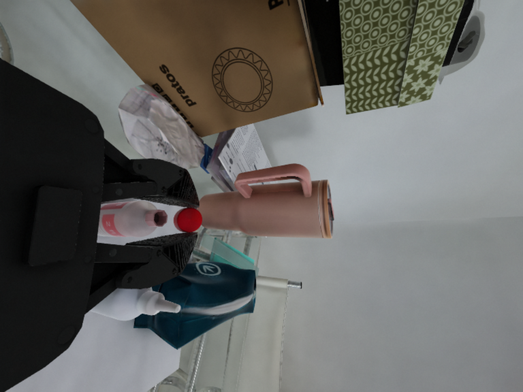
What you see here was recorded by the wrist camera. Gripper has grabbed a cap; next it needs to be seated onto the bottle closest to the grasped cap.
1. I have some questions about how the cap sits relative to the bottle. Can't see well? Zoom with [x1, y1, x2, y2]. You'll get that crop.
[130, 180, 230, 280]
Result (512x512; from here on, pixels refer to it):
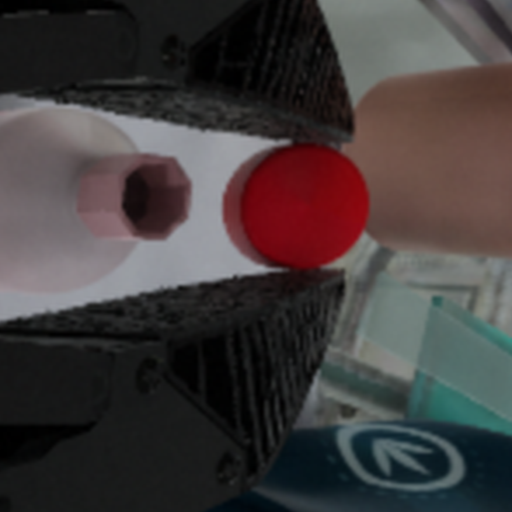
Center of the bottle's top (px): [155, 196]
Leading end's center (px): [286, 206]
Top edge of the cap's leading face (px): [286, 145]
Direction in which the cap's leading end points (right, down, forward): [-0.59, 0.11, 0.80]
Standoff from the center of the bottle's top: 36.6 mm
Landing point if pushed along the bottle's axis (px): [155, 210]
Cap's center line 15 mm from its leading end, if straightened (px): [345, 205]
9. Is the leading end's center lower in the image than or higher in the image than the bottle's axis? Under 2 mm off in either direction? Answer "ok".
Lower
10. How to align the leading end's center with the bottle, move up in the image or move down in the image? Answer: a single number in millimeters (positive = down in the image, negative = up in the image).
-2.8
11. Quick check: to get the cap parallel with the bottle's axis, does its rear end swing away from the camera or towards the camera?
Away
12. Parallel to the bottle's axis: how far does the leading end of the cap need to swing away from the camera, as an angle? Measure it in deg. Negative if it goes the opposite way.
-29
